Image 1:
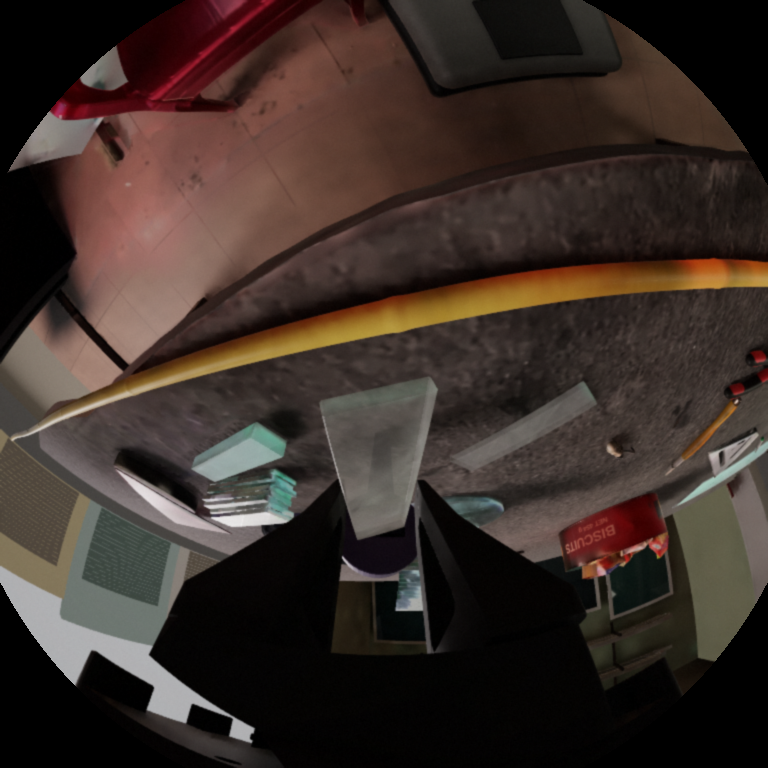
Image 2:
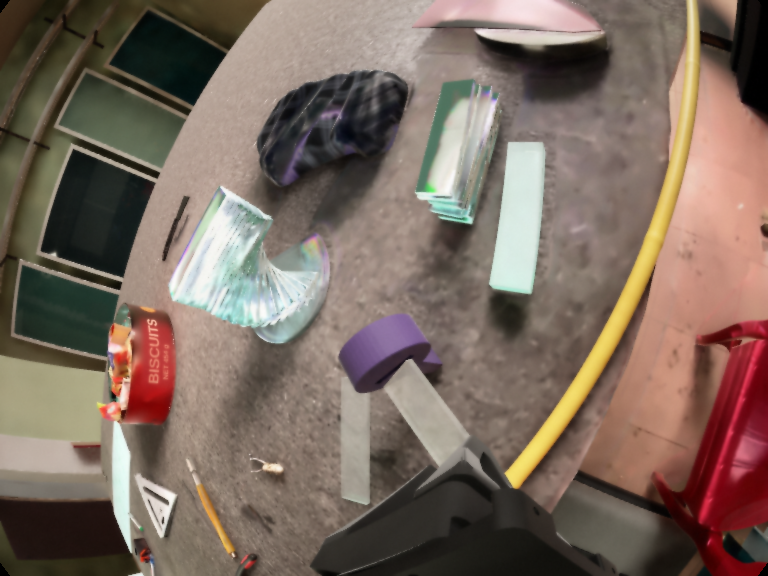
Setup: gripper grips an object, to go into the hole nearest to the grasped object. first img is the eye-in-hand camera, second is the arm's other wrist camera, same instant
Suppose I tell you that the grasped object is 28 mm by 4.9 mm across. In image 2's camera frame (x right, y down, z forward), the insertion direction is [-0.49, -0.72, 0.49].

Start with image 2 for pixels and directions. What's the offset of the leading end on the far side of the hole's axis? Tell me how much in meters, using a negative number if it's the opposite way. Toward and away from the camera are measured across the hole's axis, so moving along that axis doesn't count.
+0.0002
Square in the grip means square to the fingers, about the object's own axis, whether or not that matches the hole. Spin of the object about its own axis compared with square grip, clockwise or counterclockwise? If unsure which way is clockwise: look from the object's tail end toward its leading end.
Counterclockwise
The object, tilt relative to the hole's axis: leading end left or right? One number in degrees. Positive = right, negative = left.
-3
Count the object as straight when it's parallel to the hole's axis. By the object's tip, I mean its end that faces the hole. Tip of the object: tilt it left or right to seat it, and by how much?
Right by 3°
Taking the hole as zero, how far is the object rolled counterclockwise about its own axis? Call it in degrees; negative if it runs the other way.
+18
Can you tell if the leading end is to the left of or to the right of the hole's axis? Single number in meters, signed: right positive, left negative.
+0.0001
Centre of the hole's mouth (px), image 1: x=379, y=531
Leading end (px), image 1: x=379, y=530
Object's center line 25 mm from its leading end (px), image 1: x=379, y=517
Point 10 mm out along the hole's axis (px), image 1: x=380, y=527
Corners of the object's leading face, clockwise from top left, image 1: x=355, y=532, x=401, y=519, x=404, y=527, x=357, y=540
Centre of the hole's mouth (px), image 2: x=394, y=369
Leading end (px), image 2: x=396, y=373
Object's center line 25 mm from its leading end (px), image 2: x=421, y=407
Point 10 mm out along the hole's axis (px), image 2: x=403, y=383
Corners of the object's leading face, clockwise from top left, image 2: x=406, y=359, x=411, y=358, x=388, y=385, x=382, y=387
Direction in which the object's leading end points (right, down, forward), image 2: [-0.53, -0.68, 0.50]
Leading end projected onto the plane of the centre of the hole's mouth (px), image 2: x=394, y=369
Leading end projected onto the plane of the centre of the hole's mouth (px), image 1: x=379, y=531
